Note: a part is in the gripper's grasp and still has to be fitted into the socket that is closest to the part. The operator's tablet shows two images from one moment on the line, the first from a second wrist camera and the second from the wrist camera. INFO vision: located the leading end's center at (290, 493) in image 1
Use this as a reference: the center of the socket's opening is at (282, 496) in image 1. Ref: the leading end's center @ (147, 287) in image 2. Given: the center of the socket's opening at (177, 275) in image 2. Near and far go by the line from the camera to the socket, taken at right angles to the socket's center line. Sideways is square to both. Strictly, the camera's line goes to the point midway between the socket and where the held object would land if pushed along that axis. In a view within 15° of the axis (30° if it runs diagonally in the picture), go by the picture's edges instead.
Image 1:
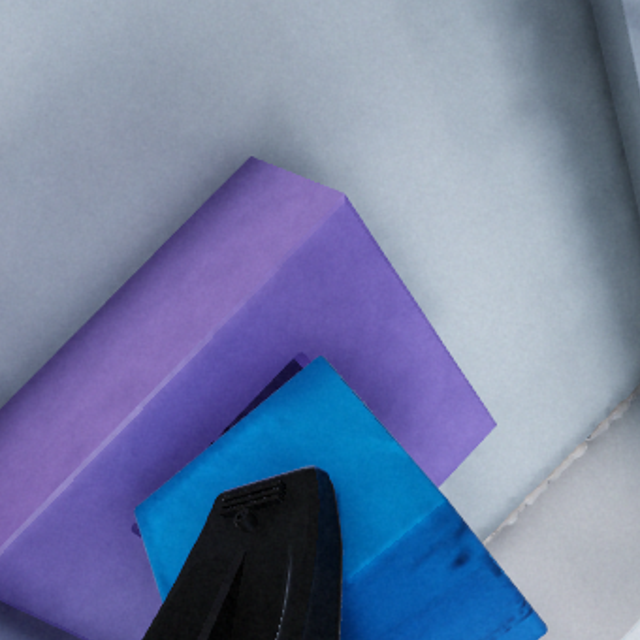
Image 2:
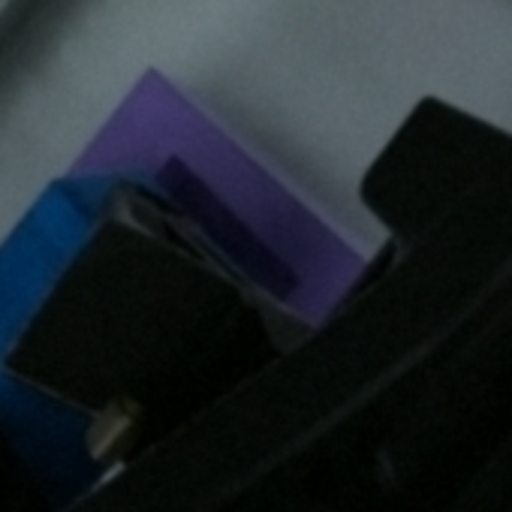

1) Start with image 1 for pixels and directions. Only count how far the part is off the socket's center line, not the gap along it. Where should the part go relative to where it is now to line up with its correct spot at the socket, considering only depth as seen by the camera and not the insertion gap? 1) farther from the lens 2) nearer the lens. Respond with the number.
1
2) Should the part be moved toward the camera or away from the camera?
away from the camera
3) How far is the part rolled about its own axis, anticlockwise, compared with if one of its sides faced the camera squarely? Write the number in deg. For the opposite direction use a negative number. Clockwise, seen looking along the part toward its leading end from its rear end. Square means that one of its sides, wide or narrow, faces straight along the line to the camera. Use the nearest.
11
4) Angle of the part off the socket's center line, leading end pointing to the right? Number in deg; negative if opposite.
9
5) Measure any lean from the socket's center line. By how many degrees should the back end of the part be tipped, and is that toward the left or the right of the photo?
9°, toward the right.
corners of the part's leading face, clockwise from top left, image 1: (129, 508), (319, 350), (424, 481), (266, 610)
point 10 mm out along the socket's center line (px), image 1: (304, 520)
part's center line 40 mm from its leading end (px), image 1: (371, 630)
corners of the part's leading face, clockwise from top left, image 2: (141, 166), (267, 296), (153, 417), (47, 280)
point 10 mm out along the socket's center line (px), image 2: (161, 278)
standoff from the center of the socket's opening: 7.5 mm
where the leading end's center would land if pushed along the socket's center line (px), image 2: (159, 285)
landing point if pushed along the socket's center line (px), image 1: (274, 476)
